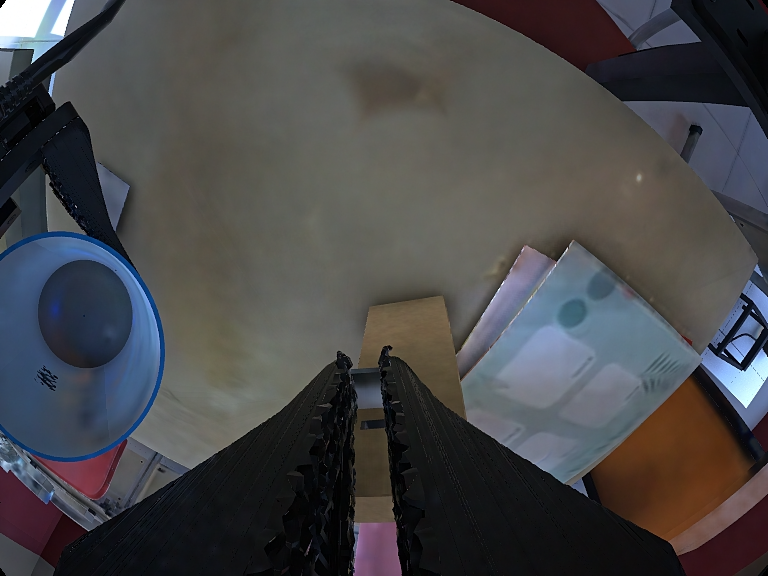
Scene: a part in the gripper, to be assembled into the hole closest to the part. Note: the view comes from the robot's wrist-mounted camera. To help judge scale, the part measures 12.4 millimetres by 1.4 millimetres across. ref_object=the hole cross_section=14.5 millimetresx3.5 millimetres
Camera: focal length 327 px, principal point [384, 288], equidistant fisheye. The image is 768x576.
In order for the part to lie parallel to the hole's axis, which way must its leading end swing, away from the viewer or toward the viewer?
toward

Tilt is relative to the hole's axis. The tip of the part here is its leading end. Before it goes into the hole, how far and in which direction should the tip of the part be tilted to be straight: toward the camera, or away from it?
27° toward the camera
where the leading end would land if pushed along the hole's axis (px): [380, 424]

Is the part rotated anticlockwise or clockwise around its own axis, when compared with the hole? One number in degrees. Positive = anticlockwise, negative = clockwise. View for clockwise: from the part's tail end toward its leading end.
+5

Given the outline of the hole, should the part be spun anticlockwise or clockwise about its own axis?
clockwise
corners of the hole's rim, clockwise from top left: [365, 421], [404, 418], [404, 425], [364, 428]
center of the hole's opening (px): [384, 423]
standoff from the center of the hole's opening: 9.9 mm
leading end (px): [374, 406]

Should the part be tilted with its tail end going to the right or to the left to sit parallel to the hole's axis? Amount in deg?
3° left

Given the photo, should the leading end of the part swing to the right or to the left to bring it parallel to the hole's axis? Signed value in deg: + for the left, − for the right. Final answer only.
-3
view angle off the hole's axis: 41°
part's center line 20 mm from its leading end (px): [370, 385]
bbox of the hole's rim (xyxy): [364, 418, 404, 428]
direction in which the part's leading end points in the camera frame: [0.03, 0.62, 0.79]
